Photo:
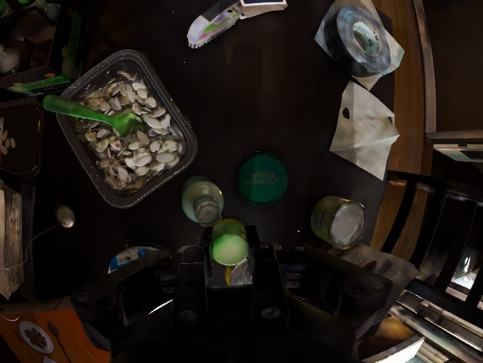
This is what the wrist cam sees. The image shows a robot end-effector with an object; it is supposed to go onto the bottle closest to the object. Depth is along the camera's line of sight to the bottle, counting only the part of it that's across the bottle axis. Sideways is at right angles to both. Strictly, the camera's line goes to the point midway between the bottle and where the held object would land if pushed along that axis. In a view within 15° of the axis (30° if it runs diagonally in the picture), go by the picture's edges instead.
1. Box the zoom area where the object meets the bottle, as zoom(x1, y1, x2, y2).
zoom(180, 190, 280, 290)
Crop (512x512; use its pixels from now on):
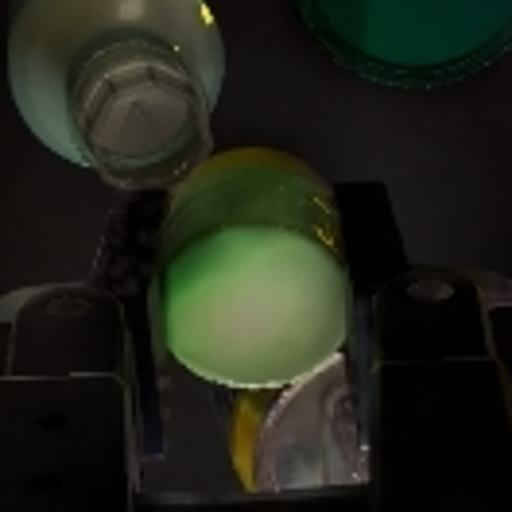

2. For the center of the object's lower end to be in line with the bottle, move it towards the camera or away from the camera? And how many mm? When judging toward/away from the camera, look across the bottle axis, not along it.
towards, 9.6 mm

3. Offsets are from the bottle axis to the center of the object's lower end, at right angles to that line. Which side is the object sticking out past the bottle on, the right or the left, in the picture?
right

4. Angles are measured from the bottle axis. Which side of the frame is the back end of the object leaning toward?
Left

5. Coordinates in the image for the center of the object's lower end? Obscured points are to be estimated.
x=251, y=246

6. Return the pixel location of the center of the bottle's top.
x=151, y=141

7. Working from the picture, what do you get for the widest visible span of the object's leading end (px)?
182 px

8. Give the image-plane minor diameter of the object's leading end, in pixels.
161 px

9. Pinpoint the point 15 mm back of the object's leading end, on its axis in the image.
x=254, y=299

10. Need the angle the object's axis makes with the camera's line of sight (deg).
26°

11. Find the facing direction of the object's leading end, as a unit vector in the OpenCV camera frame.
[-0.07, -0.21, 0.97]

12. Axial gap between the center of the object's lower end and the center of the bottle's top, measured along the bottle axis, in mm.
36.3 mm

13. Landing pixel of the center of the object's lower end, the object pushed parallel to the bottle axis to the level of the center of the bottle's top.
x=208, y=174
